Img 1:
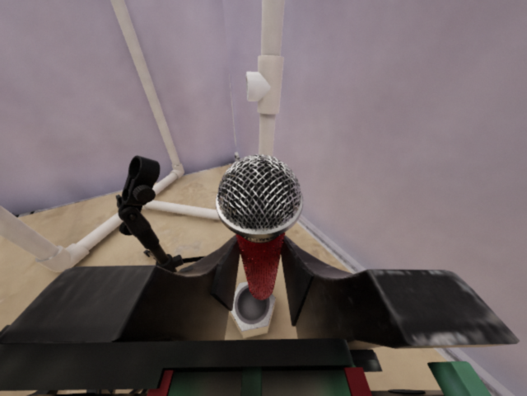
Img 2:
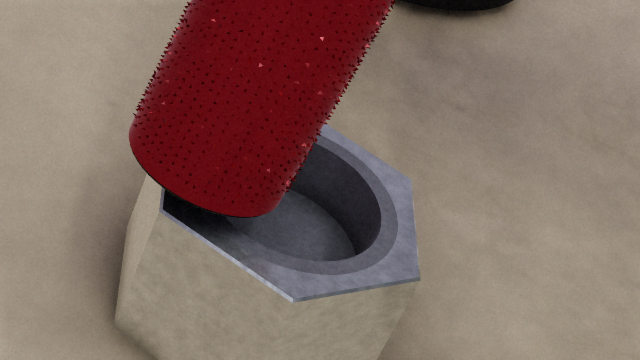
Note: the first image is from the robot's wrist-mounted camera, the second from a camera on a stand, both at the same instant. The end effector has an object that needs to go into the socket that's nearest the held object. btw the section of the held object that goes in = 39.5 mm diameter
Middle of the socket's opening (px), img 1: (252, 302)
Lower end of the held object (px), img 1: (261, 286)
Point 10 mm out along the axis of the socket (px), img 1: (252, 299)
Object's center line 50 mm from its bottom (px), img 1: (261, 276)
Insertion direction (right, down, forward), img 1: [-0.01, 0.79, 0.62]
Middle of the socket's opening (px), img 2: (293, 193)
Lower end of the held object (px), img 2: (204, 165)
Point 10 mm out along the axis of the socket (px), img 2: (308, 162)
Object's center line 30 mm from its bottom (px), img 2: (260, 59)
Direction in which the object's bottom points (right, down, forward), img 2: [-0.44, 0.76, 0.47]
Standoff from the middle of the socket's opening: 6.5 mm
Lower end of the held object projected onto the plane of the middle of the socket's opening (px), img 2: (196, 186)
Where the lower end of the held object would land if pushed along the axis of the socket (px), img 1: (261, 287)
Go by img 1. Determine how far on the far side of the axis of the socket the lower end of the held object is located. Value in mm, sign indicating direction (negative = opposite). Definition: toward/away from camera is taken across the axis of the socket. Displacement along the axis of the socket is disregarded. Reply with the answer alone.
19.4
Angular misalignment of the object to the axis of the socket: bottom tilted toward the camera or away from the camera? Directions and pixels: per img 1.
Away
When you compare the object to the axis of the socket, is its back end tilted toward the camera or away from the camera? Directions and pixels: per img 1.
Toward
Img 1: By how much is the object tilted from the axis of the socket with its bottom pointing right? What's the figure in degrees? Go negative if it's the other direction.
1
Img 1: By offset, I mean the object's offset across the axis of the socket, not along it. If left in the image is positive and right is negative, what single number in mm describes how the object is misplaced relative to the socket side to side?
-15.3 mm
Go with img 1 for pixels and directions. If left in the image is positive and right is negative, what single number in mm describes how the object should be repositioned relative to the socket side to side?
+15.3 mm
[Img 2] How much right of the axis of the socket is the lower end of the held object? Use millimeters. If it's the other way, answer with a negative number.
-21.4
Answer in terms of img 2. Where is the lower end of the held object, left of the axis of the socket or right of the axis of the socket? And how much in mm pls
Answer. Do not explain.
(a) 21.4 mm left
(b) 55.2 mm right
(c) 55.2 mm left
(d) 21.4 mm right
a
